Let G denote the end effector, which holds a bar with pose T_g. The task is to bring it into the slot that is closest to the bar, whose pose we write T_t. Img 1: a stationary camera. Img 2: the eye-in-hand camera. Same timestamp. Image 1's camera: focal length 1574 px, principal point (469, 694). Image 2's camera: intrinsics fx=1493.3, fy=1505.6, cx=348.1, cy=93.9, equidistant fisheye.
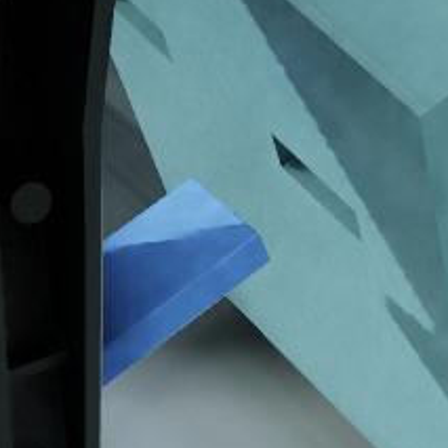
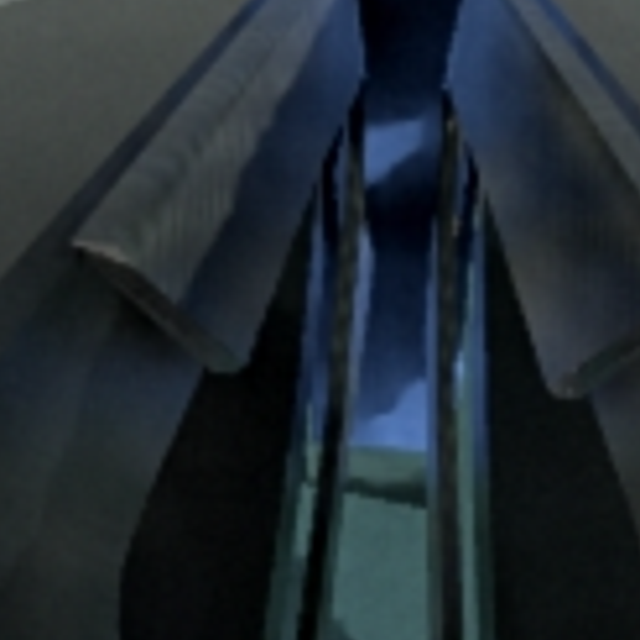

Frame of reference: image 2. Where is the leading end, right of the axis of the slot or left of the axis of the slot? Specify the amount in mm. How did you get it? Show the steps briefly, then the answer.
Leading end at (383, 432), slot at (373, 477)
Gap along the axis ≈ 7.2 mm
Pushed straight in, it lands at (378, 502)
Its miss has a component of 6.2 px right
Scale that way ≈ 14.12 px/mm
Offset = 6.2 / 14.12 = 0.4 mm
So: Right, 0.4 mm
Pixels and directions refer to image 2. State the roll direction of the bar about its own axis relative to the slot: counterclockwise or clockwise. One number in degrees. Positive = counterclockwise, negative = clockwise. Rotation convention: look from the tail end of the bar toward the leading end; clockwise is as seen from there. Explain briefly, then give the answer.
Across its leading end, its midline runs from (313, 429) to (453, 436)
Matched to the slot, that would run from (315, 420) to (451, 445)
So it's rolled about 11° counterclockwise
So: 11
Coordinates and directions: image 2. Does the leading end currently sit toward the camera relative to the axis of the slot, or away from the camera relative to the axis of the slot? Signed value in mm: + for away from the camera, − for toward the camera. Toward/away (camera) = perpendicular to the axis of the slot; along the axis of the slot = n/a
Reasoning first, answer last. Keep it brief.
Image 2: leading end at (383, 432), slot at (373, 477)
Image 1: leading end at (232, 217), slot at (317, 188)
Let g be the gap along the axis, d the offset away from image 2's camera, and s the offset to the right in image 2
s ≈ 0.4 mm
In image 2 it looks 3.0 mm out along the axis: 0.66 g + 0.75 d = 3.0
In image 1 it looks 6.5 mm out along the axis: 0.96 g + 0.2 d + 0.21 s = 6.5
Solving: g = 7.2 mm, d = -2.3 mm
So: -2.3
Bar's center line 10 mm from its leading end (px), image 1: (127, 294)
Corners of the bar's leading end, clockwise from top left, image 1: (192, 175), (261, 231), (273, 261), (205, 204)
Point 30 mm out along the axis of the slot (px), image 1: (5, 420)
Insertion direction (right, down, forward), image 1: [0.76, -0.63, 0.17]
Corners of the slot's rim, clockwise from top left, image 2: (309, 444), (450, 472), (440, 511), (295, 483)
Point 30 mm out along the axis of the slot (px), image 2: (396, 134)
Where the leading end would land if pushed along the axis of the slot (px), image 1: (305, 163)
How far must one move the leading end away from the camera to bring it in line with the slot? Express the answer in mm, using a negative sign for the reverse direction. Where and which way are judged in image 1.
1.2
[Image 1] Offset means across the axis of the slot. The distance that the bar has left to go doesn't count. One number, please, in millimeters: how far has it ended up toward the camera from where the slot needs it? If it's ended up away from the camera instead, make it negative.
+1.2 mm
